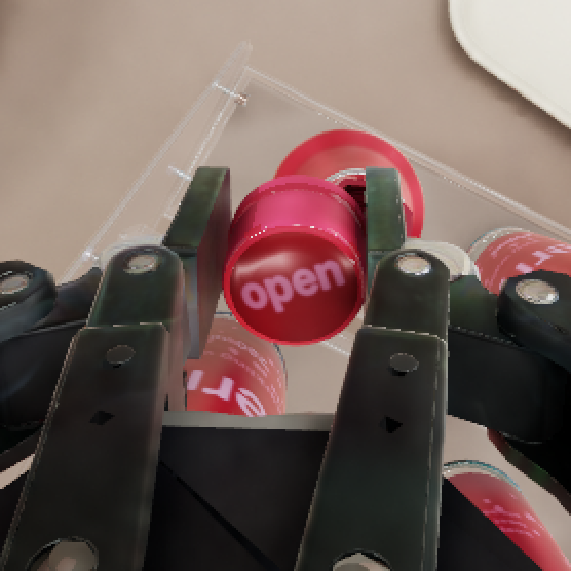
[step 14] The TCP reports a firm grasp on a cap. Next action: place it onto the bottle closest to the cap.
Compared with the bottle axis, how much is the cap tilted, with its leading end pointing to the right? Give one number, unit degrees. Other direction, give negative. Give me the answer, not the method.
3
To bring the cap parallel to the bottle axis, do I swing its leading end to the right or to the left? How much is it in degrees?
Left, 3°
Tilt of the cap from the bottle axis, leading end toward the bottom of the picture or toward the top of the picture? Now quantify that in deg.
Up, 26°
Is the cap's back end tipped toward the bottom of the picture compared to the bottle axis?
Yes
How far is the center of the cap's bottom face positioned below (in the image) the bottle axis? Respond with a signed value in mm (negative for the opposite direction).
0.5
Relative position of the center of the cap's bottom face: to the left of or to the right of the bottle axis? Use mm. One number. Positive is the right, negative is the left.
-14.0
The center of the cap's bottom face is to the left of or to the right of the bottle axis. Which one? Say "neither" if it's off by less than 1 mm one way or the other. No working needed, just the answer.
Left
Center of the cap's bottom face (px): [299, 237]
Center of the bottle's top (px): [362, 230]
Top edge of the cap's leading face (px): [297, 174]
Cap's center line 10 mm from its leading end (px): [296, 265]
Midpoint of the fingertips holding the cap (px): [302, 214]
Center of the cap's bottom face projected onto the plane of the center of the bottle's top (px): [299, 232]
